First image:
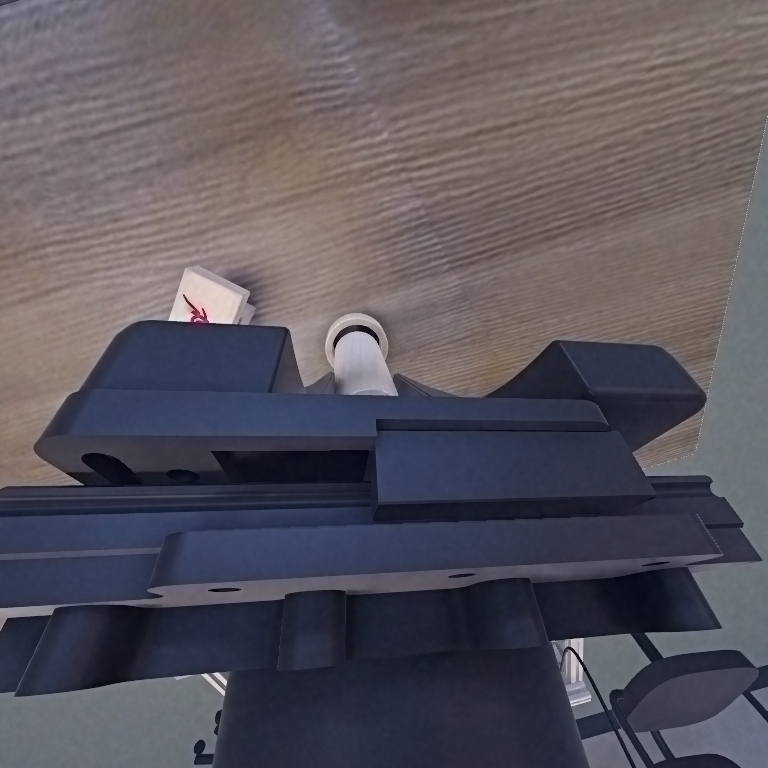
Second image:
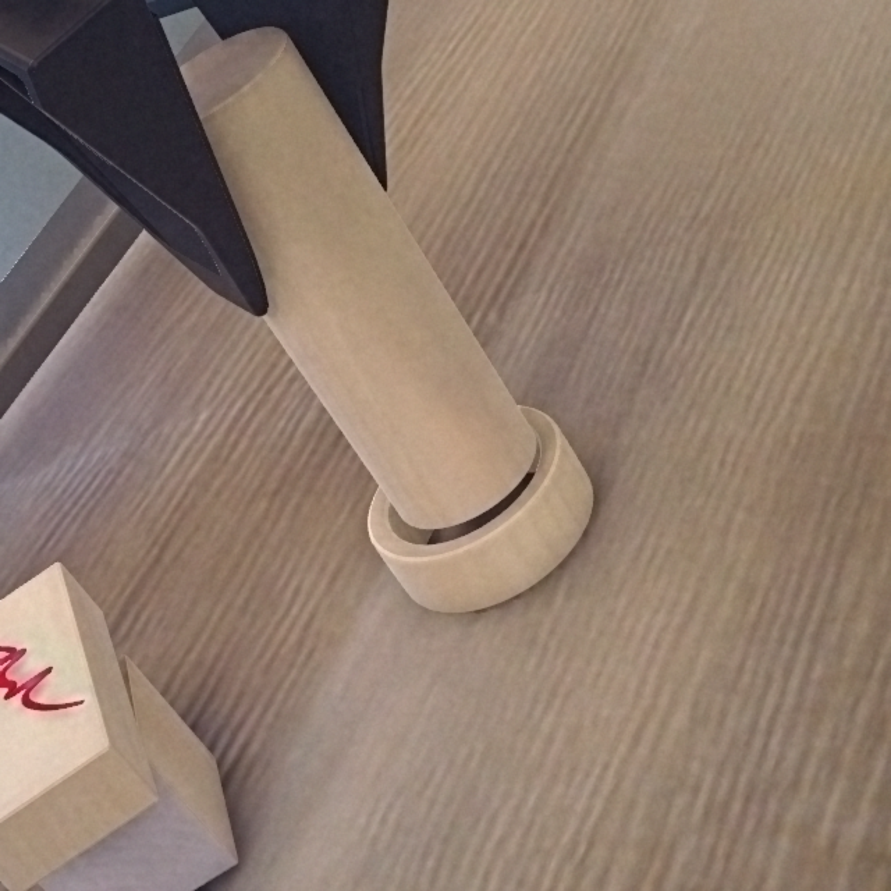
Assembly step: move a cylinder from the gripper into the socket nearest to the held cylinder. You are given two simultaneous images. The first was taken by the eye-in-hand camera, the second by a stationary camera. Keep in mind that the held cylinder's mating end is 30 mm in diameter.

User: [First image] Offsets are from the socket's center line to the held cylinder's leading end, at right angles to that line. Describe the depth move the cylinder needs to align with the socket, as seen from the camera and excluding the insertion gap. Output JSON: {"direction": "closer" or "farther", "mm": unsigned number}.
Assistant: {"direction": "closer", "mm": 3}
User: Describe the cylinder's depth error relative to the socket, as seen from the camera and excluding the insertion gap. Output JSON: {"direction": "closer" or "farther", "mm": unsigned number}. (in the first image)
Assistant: {"direction": "farther", "mm": 3}
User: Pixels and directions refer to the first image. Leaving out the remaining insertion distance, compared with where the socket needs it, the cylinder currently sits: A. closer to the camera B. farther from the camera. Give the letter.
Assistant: B
